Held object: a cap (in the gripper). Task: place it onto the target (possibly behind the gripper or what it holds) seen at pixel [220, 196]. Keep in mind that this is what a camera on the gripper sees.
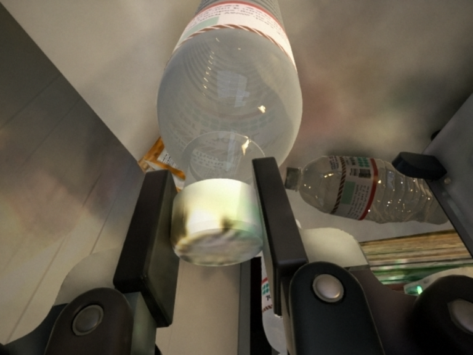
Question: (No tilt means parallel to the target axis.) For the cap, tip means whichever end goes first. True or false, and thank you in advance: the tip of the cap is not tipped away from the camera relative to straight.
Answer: True

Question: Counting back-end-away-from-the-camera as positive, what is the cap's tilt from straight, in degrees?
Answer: 4 degrees

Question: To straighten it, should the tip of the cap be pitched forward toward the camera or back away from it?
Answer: The tip should be pitched back away from the camera.

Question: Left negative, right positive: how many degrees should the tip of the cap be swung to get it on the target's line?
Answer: 7°

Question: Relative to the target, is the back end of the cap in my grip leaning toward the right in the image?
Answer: Yes

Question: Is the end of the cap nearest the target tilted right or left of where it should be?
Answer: left
